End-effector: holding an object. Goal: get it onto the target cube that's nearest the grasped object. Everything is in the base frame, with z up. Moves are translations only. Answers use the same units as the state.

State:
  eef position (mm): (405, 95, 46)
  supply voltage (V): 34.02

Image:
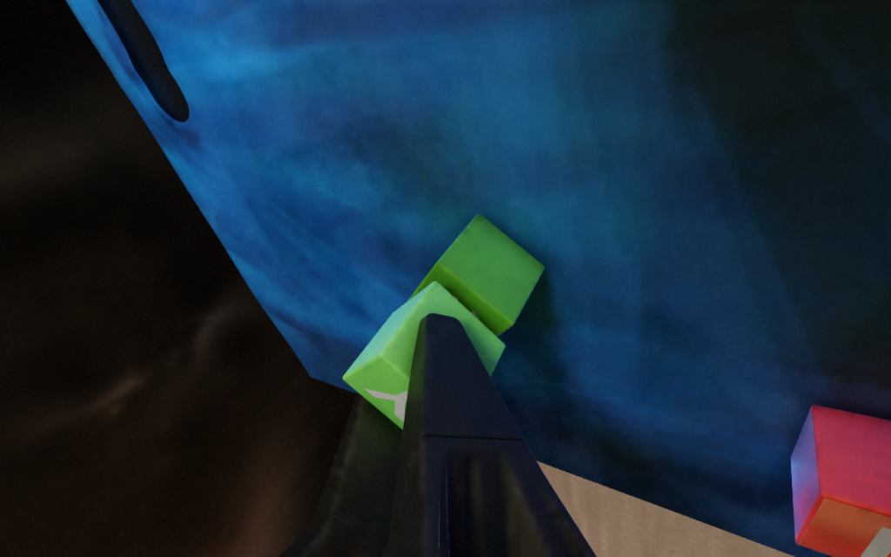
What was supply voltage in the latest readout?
34.02 V

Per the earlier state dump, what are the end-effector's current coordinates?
(405, 95, 46)
